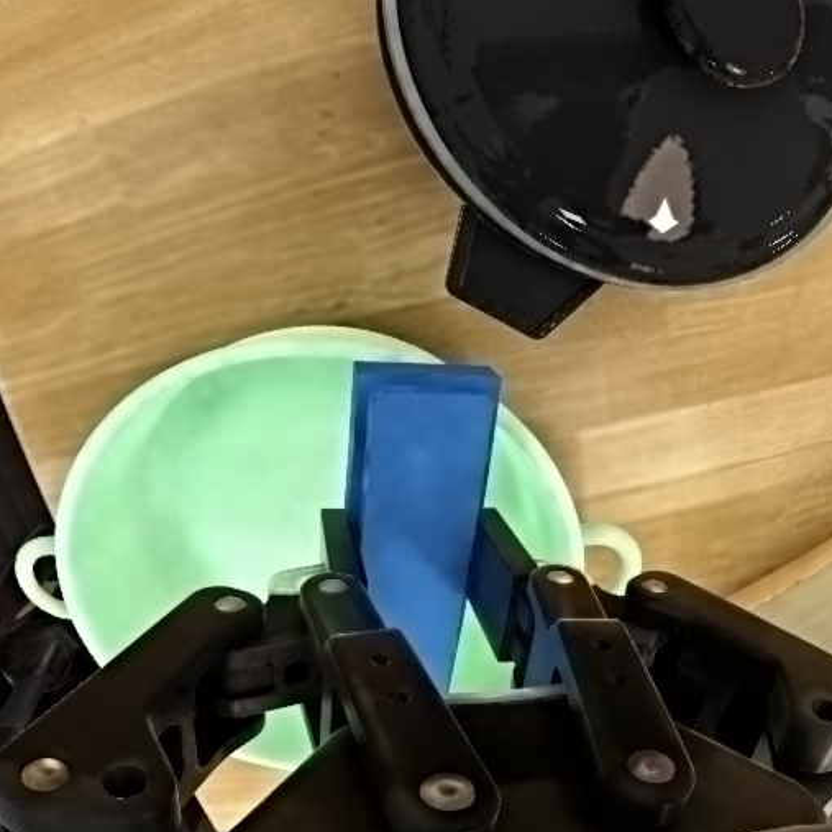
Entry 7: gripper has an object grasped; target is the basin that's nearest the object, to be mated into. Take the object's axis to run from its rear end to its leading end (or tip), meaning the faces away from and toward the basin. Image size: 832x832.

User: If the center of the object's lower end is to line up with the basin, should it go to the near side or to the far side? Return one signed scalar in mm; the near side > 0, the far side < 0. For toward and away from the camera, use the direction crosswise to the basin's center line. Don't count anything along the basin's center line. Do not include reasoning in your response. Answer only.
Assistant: -27.1
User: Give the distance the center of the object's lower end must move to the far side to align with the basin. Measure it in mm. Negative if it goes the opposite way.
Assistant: 27.1
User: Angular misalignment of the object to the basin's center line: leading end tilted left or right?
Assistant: Left
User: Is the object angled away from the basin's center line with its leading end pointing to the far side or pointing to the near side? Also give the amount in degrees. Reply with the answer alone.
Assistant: Far side, 3.2°
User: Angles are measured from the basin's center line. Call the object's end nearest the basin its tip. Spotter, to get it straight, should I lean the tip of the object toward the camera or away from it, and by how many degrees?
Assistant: Toward the camera, 3.2°
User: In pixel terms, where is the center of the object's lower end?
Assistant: (403, 547)
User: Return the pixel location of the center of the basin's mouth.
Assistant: (310, 606)
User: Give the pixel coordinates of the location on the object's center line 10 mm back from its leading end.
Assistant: (410, 568)
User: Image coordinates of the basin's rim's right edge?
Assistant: (565, 616)
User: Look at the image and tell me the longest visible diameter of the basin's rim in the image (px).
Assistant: 507 px
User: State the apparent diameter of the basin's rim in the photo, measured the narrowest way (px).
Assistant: 406 px
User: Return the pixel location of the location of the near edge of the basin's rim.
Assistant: (315, 355)
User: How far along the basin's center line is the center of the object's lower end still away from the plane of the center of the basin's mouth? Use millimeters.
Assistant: 8.0 mm
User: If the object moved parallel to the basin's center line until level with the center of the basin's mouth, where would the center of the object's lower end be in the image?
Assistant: (403, 530)
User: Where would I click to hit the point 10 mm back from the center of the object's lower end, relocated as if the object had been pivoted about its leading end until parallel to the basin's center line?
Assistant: (404, 570)
